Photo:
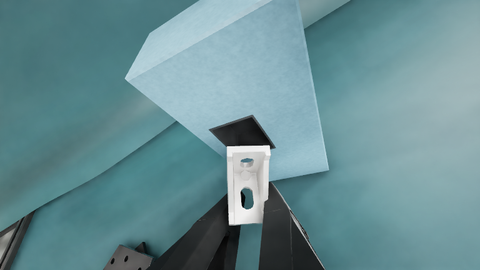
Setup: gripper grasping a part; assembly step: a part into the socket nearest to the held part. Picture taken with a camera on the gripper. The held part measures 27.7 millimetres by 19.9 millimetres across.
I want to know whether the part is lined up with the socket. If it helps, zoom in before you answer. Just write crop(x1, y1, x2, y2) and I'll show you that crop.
crop(170, 60, 360, 250)
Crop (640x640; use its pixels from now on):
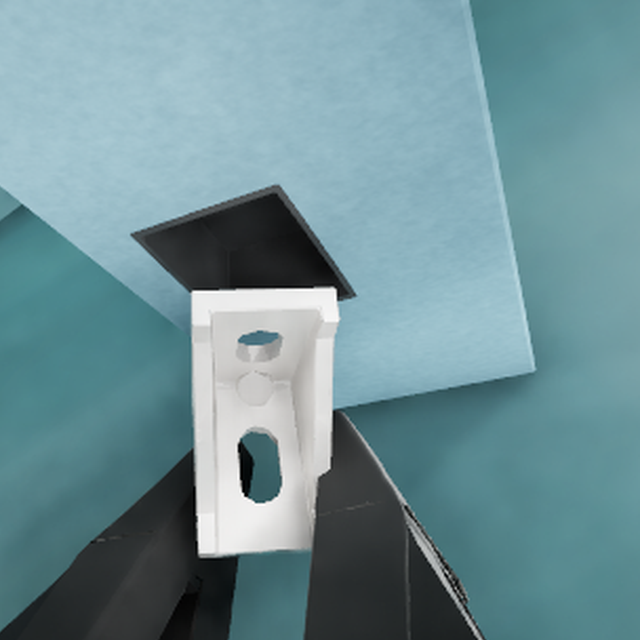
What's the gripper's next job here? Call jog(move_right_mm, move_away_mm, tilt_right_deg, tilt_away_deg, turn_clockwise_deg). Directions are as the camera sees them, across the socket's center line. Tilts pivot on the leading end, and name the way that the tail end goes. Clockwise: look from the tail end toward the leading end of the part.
jog(-0.3, 0.5, -2, -2, -28)
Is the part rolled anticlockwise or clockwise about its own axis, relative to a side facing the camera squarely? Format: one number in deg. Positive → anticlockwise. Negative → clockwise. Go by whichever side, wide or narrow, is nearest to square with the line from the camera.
-6
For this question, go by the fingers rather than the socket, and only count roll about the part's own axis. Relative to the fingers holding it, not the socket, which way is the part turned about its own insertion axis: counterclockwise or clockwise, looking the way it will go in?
Clockwise
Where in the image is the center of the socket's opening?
(251, 268)
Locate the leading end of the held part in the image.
(256, 335)
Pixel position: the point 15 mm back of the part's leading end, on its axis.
(264, 436)
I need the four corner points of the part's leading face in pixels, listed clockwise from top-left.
(186, 290), (339, 286), (309, 368), (191, 372)
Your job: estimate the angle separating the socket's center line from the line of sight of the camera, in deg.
57
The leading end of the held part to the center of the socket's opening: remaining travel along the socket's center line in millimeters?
12.1 mm
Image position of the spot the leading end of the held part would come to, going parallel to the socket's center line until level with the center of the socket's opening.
(252, 267)
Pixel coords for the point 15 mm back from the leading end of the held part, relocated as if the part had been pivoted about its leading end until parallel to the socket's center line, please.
(261, 436)
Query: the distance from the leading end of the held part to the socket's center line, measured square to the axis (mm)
0.6
